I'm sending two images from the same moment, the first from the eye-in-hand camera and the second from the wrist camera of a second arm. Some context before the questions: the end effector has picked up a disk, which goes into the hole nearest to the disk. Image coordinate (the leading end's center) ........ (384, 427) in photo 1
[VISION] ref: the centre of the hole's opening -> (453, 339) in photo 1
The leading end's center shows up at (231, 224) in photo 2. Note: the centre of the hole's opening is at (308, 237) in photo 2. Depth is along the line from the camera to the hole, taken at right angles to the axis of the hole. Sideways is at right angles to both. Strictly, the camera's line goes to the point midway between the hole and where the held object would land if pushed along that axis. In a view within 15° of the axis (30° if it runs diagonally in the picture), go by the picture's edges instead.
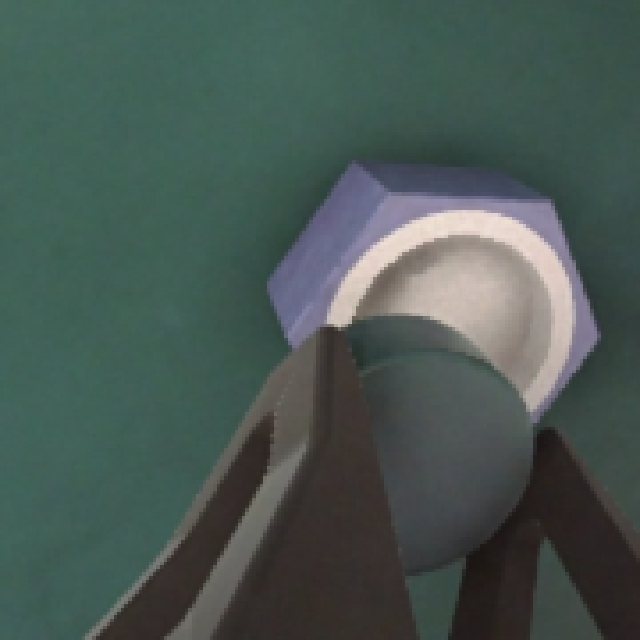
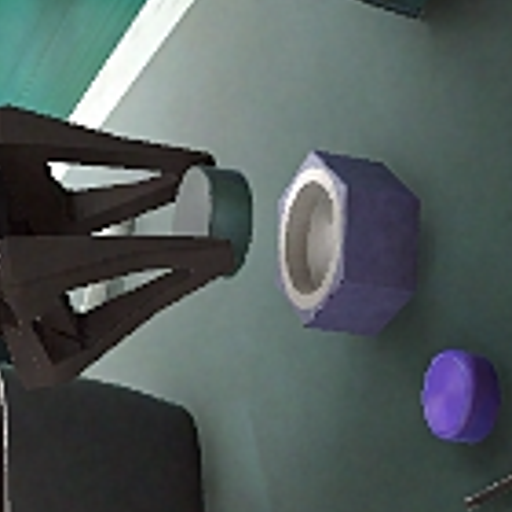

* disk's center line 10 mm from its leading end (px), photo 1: (402, 457)
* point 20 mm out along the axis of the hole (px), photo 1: (493, 385)
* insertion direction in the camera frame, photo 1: [-0.19, -0.18, 0.97]
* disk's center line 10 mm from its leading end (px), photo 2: (205, 220)
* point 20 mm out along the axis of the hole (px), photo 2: (256, 230)
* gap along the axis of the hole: 21 mm
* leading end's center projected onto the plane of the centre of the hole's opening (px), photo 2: (286, 231)
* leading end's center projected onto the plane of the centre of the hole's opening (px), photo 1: (354, 371)
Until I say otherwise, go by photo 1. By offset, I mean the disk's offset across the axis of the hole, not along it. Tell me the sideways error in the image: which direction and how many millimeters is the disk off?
Left, 18 mm
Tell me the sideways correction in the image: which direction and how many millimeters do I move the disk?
Right, 18 mm
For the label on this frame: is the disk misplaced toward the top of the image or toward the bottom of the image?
Bottom
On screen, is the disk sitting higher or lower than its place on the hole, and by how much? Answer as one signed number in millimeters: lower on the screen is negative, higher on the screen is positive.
-5 mm
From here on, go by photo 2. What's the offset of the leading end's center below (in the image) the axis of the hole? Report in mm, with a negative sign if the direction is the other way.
-1
